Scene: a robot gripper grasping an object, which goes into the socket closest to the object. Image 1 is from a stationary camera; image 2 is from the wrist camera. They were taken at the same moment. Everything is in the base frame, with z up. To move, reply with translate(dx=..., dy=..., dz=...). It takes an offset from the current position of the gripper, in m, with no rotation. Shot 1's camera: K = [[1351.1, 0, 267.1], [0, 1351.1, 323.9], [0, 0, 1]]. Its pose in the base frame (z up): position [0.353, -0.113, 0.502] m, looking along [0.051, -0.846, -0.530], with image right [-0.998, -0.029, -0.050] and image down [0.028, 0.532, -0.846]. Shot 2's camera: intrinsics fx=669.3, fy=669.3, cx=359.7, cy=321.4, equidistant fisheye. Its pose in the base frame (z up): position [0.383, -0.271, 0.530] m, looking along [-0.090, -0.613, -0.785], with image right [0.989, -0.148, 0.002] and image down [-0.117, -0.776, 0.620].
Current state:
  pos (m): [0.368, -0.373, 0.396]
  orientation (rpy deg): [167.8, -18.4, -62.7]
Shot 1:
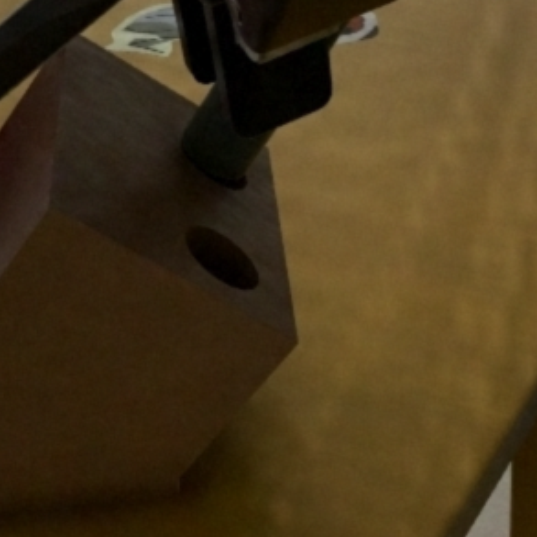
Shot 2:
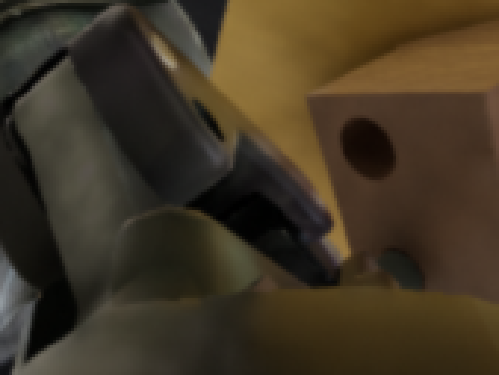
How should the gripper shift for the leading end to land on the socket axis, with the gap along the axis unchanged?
translate(dx=-0.001, dy=-0.001, dz=-0.001)

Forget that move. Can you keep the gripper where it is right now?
translate(dx=0.000, dy=0.000, dz=0.000)
